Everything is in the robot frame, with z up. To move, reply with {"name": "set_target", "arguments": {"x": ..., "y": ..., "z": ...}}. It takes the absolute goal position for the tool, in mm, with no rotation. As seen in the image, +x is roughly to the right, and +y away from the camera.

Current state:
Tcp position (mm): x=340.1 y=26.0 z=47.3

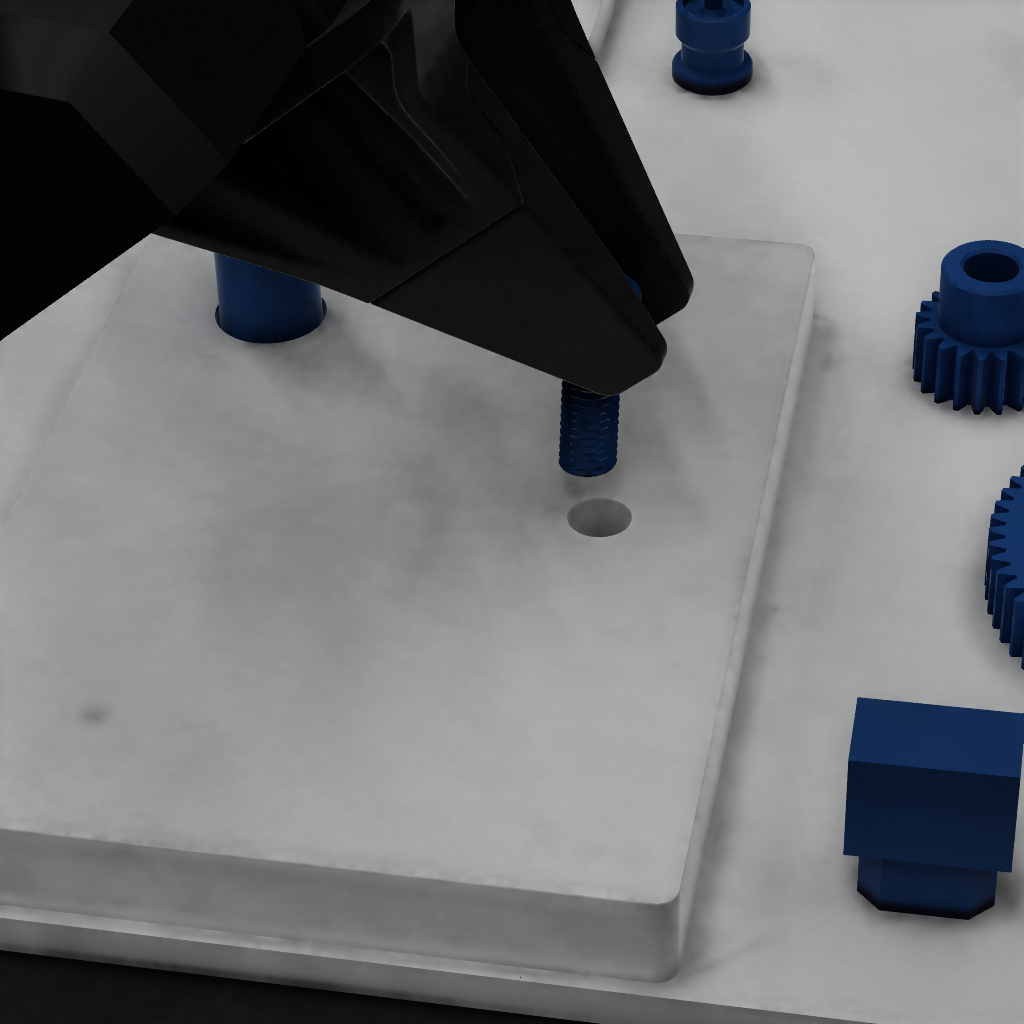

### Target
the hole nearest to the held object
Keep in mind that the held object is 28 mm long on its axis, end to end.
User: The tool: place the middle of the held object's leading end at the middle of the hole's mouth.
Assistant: {"name": "set_target", "arguments": {"x": 341.2, "y": 22.4, "z": 40.3}}
